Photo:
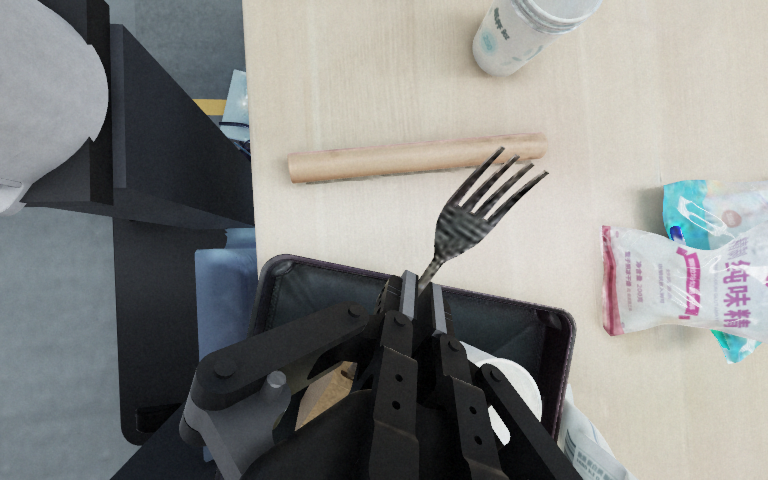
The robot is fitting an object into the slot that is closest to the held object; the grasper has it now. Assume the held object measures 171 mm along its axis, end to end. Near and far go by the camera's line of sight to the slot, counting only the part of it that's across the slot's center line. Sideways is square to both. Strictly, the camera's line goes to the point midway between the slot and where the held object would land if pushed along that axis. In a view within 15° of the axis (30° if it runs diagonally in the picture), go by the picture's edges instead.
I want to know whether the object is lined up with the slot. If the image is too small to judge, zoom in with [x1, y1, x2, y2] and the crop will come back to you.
[300, 330, 400, 430]
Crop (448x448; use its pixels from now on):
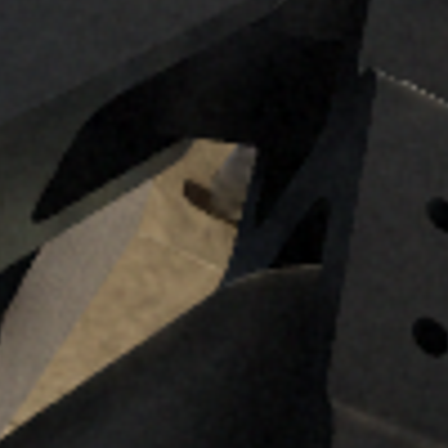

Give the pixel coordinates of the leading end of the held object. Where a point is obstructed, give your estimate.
(228, 213)

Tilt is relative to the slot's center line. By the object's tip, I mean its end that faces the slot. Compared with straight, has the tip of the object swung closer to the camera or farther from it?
farther

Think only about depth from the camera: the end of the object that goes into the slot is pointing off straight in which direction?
Away from the camera

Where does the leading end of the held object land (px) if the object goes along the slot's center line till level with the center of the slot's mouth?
(221, 222)

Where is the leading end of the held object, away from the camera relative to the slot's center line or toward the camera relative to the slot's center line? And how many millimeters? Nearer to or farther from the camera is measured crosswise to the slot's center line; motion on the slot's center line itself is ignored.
Toward, 2 mm

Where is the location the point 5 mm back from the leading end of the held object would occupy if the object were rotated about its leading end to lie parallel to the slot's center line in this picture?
(243, 191)

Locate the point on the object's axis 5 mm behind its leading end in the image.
(240, 196)

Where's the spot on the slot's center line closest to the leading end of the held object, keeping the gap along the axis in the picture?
(224, 198)

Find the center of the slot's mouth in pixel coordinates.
(218, 207)
